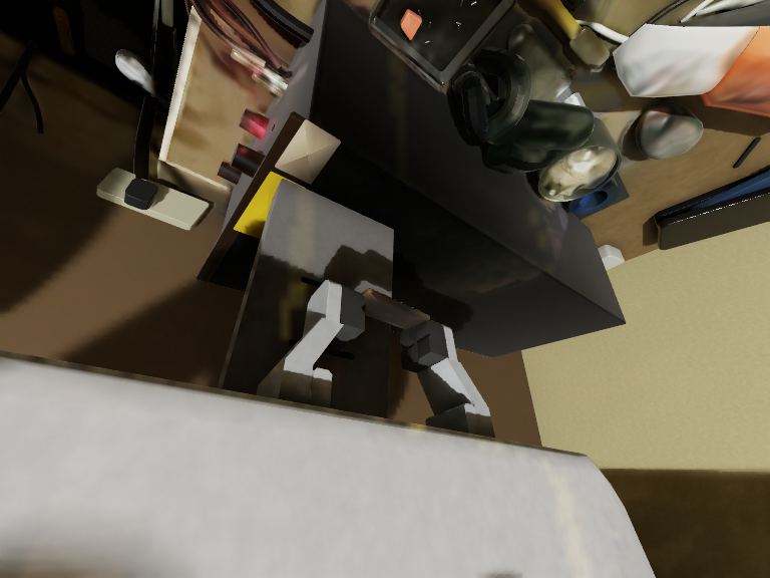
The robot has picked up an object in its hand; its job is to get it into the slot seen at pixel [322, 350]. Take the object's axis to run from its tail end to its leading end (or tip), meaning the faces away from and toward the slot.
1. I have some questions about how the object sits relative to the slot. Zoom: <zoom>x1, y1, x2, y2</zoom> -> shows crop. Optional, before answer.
<zoom>260, 240, 430, 410</zoom>
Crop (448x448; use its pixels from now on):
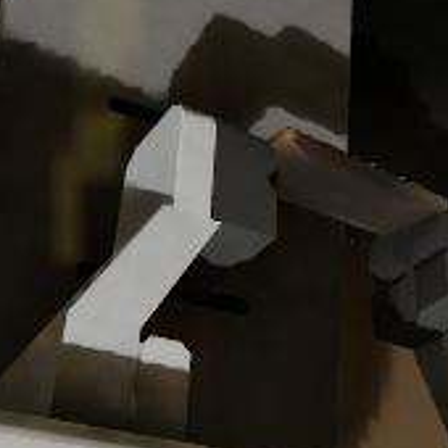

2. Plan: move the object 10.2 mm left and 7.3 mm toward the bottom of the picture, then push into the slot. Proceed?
Not yet. Tilt the object's tail end 4° left, pivoting on its leading end. Roll it 2° counterclockwise, as seen from its tail end. Then make that move, and guide it straight in.

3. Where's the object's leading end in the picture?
(308, 205)

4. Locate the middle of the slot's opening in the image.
(165, 289)

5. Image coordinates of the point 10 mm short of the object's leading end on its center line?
(347, 183)

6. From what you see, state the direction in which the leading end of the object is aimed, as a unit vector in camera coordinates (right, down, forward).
[-0.60, 0.39, 0.69]

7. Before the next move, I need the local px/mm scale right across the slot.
5.5

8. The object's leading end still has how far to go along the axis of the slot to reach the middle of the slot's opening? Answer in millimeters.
30.4 mm

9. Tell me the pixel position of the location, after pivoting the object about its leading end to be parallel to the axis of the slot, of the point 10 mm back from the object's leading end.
(343, 183)

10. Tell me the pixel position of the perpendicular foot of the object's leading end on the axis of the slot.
(248, 236)

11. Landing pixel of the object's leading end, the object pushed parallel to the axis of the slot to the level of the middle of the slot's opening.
(221, 259)
